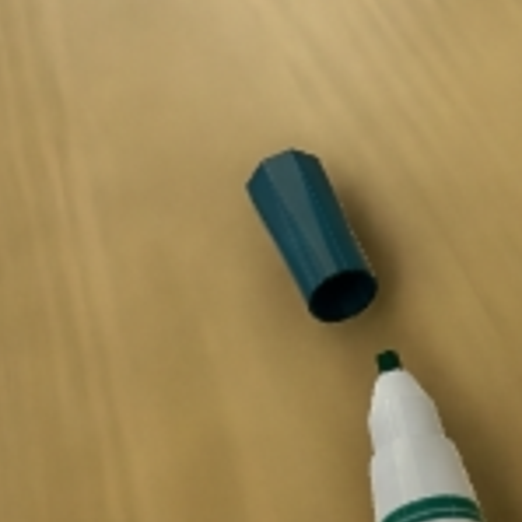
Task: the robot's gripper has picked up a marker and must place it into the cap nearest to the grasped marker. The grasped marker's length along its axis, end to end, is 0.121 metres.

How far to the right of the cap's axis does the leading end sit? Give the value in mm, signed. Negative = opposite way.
2.7
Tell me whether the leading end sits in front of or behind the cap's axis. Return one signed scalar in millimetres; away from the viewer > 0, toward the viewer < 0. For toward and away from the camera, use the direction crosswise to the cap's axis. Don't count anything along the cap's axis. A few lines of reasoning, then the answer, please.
Leading end at [387, 351], cap at [343, 296]
Gap along the axis ≈ 18.2 mm
Pushed straight in, it lands at [351, 283]
Its miss has a component of 7.7 px toward the viewer
Scale that way ≈ 3.36 px/mm
Offset = 7.7 / 3.36 = 2.3 mm
Answer: -2.3
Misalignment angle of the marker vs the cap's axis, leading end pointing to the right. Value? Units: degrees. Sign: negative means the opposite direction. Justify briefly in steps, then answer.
Leading end at [387, 351]
30 mm back along its center line: [421, 487]
If it were straight, that would be at [453, 478]
The difference has a component of 32.3 px to the left
At about 5.92 px/mm, that's 32.3 / 5.92 = 5.5 mm
Its rear end leans asin(5.5 / 30) = 11° that way, so its leading end points to the right
Answer: 11
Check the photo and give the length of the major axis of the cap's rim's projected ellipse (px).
67
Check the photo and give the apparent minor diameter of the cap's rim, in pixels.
43
